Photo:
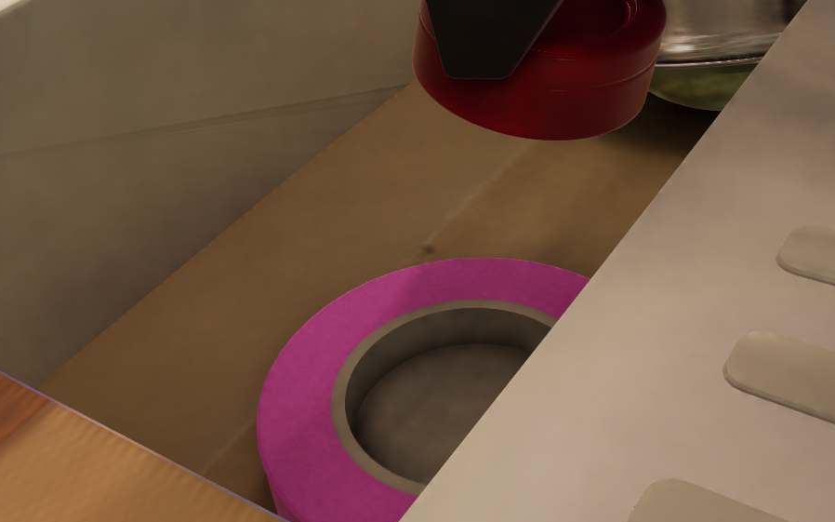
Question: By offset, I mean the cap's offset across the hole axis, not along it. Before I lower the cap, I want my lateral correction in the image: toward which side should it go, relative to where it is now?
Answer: The left.
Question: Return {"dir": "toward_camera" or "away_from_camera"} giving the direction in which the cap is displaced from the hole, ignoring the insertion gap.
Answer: {"dir": "away_from_camera"}
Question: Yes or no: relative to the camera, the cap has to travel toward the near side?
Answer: Yes
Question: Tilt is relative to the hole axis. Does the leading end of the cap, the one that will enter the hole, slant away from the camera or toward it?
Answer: away
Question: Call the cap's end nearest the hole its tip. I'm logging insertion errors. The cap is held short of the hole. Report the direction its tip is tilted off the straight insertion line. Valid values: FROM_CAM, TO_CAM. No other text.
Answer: FROM_CAM
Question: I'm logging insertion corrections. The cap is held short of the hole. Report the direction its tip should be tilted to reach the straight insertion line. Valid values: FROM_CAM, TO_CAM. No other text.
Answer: TO_CAM
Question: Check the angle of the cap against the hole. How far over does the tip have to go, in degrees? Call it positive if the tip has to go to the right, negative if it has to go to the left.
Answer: +12.6°
